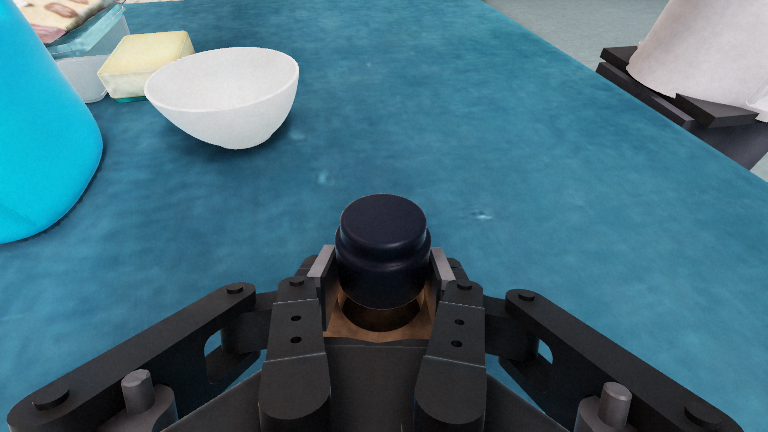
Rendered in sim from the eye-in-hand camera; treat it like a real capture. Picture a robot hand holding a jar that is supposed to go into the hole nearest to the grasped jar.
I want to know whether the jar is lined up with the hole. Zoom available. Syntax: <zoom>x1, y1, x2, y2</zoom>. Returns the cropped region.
<zoom>280, 170, 470, 360</zoom>
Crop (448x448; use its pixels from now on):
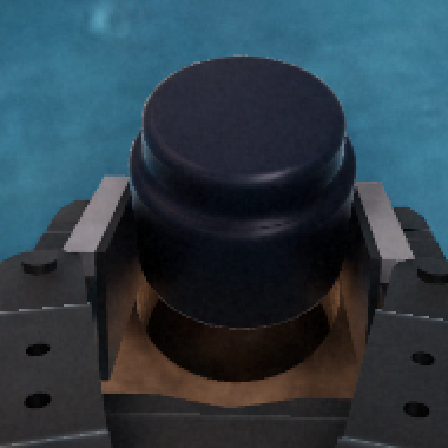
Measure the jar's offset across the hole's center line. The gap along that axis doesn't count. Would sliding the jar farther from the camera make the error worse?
Yes
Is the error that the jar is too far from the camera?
Yes
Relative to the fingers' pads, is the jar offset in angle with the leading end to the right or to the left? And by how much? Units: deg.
Left, 0.5°
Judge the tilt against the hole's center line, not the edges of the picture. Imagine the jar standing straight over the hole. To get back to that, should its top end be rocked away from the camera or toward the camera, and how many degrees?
Toward the camera, 7.7 degrees.
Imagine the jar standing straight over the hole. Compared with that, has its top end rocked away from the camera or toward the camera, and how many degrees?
Away from the camera, 7.7 degrees.
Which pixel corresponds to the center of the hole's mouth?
(237, 285)
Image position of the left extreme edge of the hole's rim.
(136, 286)
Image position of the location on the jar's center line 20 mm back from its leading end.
(242, 173)
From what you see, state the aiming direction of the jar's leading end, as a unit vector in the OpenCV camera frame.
[-0.02, 0.79, 0.62]
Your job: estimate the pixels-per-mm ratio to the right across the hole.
5.0
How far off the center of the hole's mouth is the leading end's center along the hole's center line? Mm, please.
9.4 mm
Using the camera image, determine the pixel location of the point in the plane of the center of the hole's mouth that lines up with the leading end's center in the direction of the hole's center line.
(241, 275)
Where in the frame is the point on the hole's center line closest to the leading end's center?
(237, 259)
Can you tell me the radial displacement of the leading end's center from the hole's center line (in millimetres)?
2.5 mm
